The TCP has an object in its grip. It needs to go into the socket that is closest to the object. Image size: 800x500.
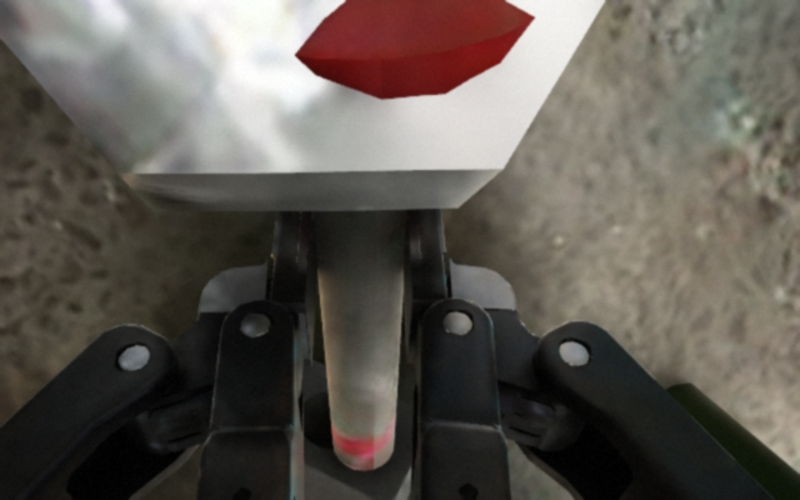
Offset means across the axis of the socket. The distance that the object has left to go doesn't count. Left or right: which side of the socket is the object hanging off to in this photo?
right
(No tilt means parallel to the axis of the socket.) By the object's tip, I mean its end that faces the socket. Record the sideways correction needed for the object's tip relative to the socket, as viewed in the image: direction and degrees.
Left, 6°
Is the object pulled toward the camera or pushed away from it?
pulled
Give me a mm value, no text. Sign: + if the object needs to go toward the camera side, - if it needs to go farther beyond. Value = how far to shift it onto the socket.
-8.1
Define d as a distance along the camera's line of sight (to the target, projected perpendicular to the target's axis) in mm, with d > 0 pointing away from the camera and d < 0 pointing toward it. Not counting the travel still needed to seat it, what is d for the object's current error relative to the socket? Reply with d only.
-8.1
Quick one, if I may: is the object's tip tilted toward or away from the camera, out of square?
Away
